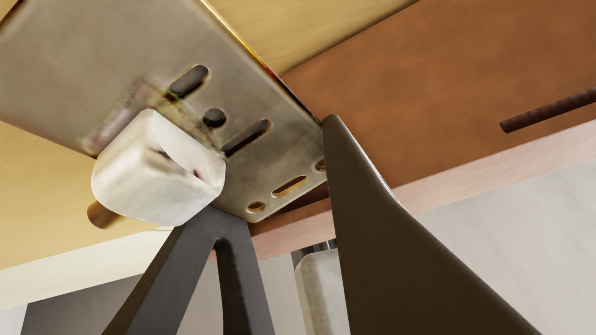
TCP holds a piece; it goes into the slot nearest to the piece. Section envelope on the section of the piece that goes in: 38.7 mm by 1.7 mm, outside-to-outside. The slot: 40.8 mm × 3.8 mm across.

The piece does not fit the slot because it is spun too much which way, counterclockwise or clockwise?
counterclockwise
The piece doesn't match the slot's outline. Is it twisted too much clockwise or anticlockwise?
anticlockwise
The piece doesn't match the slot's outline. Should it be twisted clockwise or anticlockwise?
clockwise
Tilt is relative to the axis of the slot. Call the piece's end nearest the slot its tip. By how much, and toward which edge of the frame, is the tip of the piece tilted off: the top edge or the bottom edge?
6° toward the bottom edge
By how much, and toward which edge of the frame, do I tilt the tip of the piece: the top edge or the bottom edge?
6° toward the top edge
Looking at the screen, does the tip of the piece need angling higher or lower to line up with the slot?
Higher
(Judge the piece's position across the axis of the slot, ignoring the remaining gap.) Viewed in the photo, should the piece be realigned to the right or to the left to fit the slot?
Left
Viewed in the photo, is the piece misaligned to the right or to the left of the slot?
Right
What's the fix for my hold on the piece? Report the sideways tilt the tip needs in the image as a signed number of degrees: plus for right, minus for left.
-8°
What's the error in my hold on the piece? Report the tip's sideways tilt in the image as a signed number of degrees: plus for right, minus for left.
8°
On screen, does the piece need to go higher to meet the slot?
Yes
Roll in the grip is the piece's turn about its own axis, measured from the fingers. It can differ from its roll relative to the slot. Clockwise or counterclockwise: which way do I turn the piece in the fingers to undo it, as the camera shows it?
clockwise
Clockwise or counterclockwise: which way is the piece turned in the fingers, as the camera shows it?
counterclockwise
